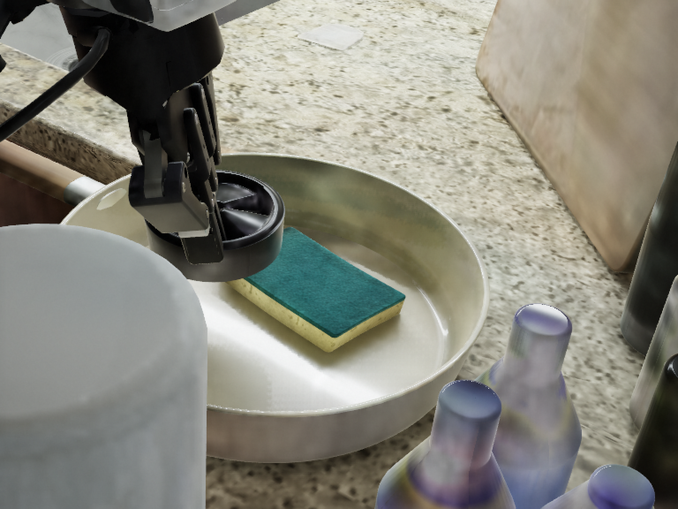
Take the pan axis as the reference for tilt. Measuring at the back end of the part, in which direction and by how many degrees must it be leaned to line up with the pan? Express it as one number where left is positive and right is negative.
-2°

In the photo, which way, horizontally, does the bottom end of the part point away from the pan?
Right

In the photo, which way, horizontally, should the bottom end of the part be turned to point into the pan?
Left

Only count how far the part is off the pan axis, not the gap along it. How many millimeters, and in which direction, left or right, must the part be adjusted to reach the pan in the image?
36.3 mm, right

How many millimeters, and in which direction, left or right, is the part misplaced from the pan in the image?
36.3 mm, left

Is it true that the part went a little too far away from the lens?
Yes

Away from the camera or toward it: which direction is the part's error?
Away from the camera.

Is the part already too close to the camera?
No
